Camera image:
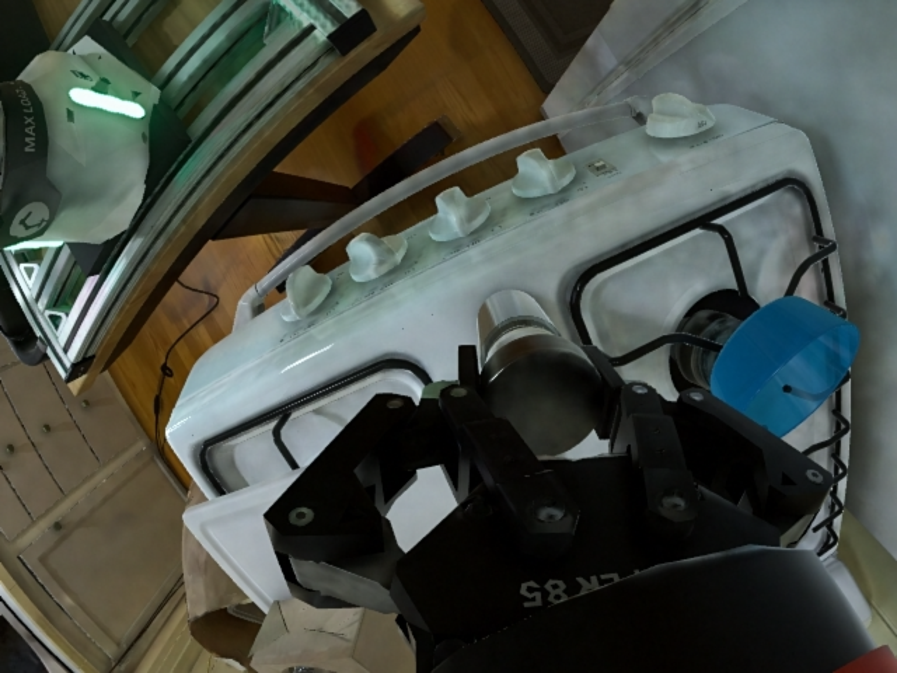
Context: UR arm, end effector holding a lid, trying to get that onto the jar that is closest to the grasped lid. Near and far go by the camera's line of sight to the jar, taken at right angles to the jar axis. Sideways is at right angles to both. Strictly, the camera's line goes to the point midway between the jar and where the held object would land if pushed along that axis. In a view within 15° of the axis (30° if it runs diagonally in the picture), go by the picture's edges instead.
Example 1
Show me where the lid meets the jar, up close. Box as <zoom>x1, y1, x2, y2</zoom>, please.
<zoom>440, 260, 660, 480</zoom>
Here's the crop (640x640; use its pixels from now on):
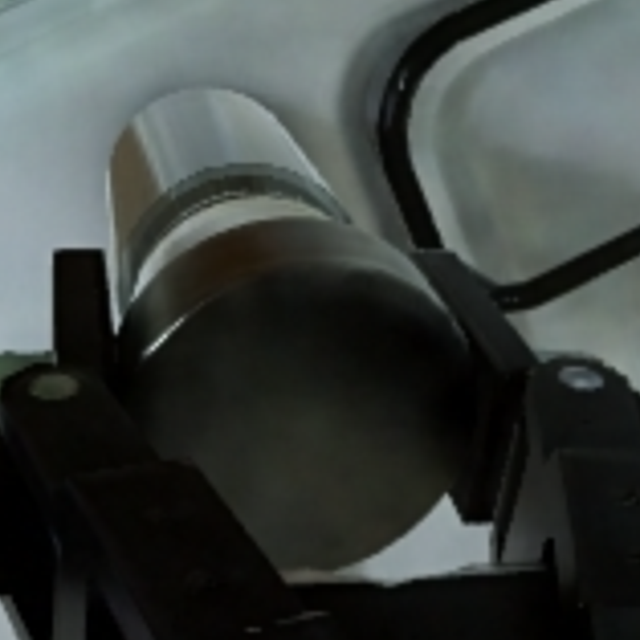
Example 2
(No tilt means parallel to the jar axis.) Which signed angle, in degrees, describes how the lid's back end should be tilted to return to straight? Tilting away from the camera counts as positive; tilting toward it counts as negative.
-7°
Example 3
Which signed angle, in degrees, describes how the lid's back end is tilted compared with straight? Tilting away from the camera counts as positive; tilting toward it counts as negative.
+7°
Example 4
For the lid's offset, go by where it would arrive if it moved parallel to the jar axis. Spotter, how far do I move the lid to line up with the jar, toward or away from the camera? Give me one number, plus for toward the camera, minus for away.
-7.7 mm
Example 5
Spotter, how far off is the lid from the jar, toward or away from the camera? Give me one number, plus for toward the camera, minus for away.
+7.7 mm
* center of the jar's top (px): (259, 330)
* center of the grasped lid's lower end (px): (279, 377)
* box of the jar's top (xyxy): [131, 206, 383, 445]
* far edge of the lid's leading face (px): (324, 507)
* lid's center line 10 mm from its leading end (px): (295, 418)
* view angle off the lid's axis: 32 deg
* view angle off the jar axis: 23 deg
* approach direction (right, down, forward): [0.05, -0.28, 0.96]
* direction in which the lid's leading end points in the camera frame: [-0.01, -0.38, 0.92]
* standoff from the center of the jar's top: 0.0346 m
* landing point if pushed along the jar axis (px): (245, 285)
